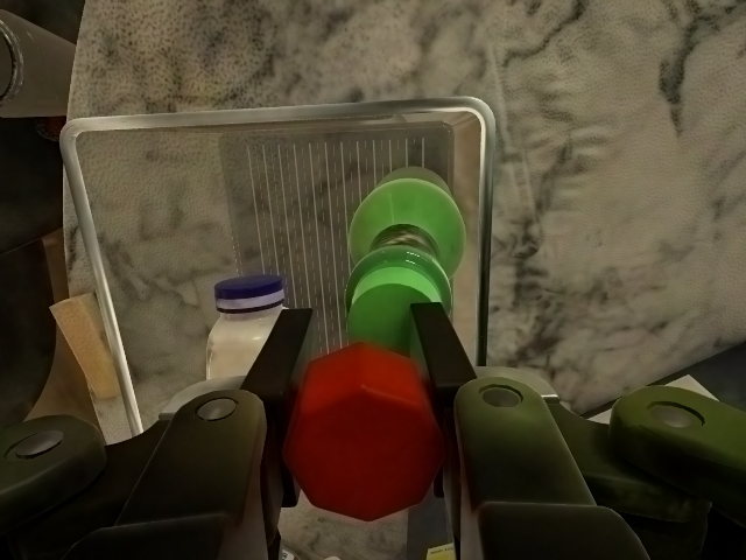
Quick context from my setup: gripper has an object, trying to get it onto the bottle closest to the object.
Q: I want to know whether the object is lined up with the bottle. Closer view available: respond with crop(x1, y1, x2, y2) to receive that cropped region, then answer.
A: crop(140, 220, 460, 540)
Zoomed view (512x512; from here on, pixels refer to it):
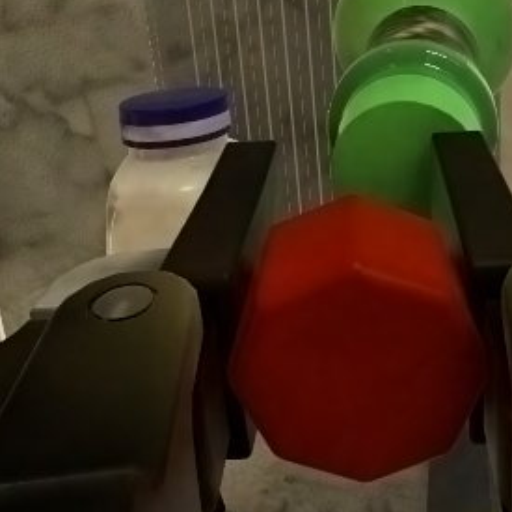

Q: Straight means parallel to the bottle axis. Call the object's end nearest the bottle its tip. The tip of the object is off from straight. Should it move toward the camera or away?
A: toward

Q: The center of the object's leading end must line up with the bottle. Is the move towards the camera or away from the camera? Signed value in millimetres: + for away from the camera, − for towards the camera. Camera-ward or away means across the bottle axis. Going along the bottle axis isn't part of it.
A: -3

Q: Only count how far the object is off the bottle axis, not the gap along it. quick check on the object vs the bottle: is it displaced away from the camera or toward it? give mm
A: away from the camera, 3 mm

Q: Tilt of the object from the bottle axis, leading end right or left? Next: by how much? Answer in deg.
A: 7° left

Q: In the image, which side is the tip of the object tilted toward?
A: Left

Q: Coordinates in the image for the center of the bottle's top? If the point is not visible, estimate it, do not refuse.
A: [405, 172]

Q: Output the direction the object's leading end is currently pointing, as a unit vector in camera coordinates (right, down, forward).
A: [-0.02, -0.30, 0.95]

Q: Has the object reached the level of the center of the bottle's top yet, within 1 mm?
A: no

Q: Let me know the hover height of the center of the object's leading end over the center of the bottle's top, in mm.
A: 28

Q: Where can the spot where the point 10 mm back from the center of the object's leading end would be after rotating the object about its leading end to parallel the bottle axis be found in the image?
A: [344, 360]

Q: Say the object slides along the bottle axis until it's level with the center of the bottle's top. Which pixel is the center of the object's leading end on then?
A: [382, 186]
